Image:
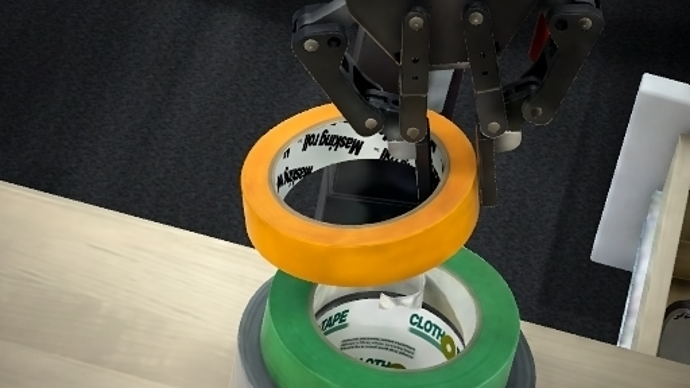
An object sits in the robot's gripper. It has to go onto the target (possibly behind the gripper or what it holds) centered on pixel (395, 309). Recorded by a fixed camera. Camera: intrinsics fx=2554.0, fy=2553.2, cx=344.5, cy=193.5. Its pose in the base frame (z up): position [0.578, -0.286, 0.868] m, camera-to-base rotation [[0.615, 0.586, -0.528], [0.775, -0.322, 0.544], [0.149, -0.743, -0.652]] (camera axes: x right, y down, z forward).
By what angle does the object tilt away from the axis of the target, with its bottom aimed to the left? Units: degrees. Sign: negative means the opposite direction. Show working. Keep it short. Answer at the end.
Bottom at (362, 211)
20 mm back along its center line: (359, 176)
If it were straight, that would be at (369, 178)
The difference has a component of 10.2 px to the left
At about 2.23 px/mm, that's 10.2 / 2.23 = 4.6 mm
Its tail end leans asin(4.6 / 20) = 13° that way, so its bottom points to the right
So: -13
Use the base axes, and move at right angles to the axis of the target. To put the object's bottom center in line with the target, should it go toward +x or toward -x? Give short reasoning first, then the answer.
Move to the right ≈ 24.2 mm, along [0.73, 0.68, 0.00]
Move away from the viewer ≈ -22.7 mm, along [-0.68, 0.73, 0.00]
x: 24.2 × 0.73 + -22.7 × -0.68 = 33.1 mm
So: +x
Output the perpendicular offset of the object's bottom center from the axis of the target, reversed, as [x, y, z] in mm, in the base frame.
[33.2, -0.3, 0.0]
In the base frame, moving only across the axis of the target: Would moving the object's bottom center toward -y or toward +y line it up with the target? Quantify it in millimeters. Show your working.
Move to the right ≈ 24.2 mm, along [0.73, 0.68, 0.00]
Move away from the viewer ≈ -22.7 mm, along [-0.68, 0.73, 0.00]
y: 24.2 × 0.68 + -22.7 × 0.73 = -0.1 mm
So: -y, 0.1 mm
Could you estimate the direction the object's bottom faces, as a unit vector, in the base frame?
[0.18, 0.14, -0.97]
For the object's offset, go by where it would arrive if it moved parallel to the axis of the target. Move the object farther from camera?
No
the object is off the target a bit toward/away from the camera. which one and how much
away, 22.7 mm
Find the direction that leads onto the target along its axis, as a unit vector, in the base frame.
[0.00, 0.00, -1.00]
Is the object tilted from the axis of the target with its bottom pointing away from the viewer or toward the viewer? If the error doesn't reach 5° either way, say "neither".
neither
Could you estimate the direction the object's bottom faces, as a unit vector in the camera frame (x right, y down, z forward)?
[0.08, 0.78, 0.62]
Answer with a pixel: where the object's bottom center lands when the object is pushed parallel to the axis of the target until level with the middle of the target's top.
(351, 265)
